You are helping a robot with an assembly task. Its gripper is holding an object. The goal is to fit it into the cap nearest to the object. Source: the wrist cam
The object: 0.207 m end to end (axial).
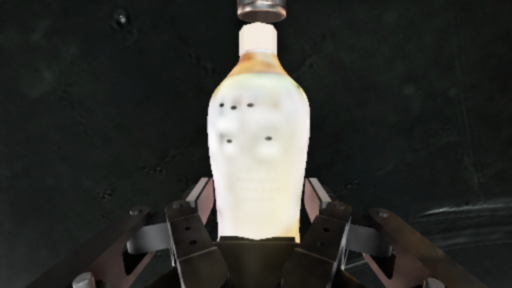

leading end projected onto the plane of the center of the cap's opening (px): (258, 17)
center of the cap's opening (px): (261, 16)
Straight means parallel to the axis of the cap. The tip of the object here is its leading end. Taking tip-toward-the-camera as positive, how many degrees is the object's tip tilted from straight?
-14 degrees
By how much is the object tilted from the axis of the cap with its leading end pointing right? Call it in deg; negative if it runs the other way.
-1
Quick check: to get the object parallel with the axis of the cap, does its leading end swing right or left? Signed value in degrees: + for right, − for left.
1
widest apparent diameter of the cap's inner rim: 41 px
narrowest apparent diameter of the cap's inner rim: 11 px
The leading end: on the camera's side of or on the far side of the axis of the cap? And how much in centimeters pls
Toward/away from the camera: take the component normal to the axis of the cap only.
Can't tell exactly from this view: somewhere between 0.30 cm to the camera's side and 0.70 cm to the far side. I'd look again from closer, or from another side.
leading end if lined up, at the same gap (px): (261, 31)
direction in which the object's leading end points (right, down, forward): [0.00, -1.00, -0.06]
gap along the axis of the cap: 0.84 cm
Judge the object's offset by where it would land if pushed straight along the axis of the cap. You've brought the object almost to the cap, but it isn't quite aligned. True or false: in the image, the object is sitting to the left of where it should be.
True
